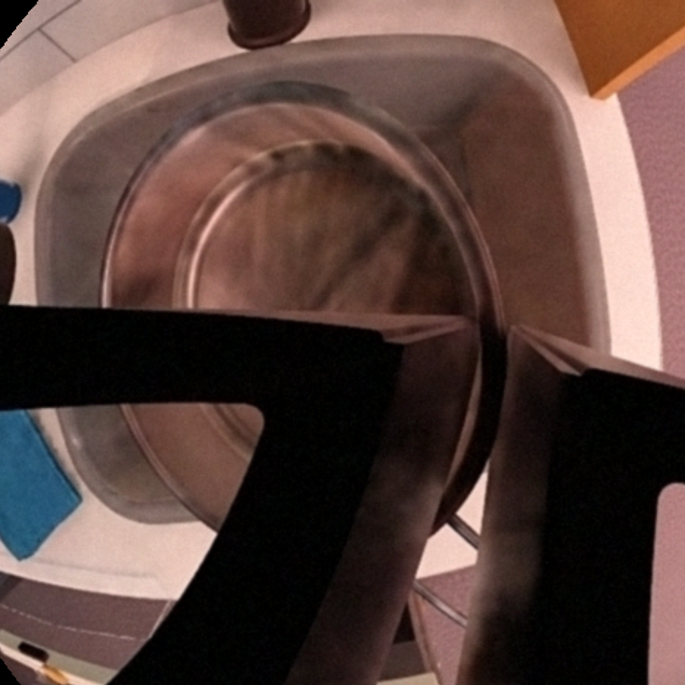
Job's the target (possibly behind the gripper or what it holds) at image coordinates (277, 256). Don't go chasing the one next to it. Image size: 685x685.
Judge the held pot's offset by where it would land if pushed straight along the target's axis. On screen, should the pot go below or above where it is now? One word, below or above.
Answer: above

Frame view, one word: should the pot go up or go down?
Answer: up

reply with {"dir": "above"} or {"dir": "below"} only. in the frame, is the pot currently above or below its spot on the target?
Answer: {"dir": "below"}

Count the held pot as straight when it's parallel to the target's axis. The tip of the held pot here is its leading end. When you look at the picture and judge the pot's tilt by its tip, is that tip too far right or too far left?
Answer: The tip is too far right.

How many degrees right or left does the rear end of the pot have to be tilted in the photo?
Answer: 23° right.

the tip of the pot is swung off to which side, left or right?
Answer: right

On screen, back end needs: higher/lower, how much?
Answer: Higher, 7°

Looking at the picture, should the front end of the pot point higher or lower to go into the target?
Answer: lower

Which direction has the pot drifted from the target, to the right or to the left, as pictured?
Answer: It has drifted to the right.
